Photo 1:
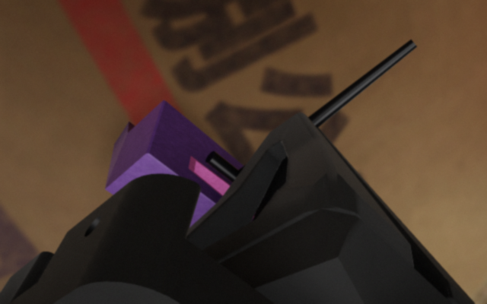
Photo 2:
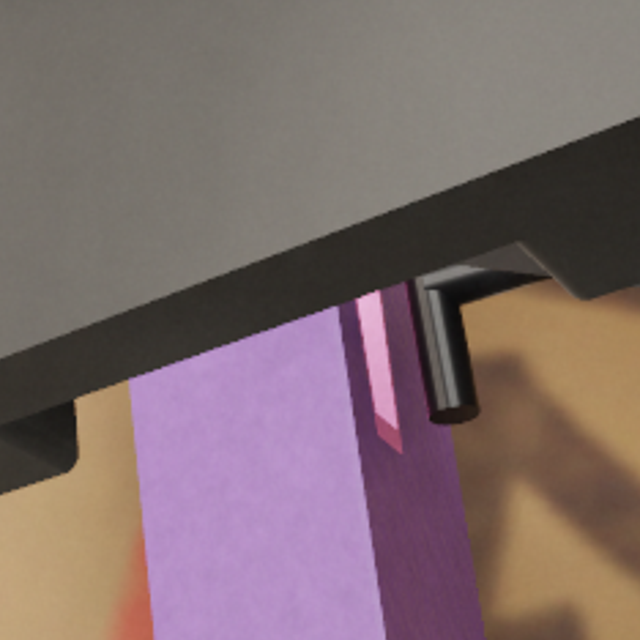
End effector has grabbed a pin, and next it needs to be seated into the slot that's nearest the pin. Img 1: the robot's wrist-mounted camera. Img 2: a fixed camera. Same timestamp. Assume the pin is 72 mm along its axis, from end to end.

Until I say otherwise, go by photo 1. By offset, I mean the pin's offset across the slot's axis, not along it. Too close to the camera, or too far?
Too far.

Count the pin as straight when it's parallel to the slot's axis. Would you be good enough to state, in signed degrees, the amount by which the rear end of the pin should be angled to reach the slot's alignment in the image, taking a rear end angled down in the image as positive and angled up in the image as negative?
+2°

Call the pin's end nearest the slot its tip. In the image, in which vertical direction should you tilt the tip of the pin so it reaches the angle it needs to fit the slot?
Up

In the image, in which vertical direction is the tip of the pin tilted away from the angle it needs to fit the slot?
Down
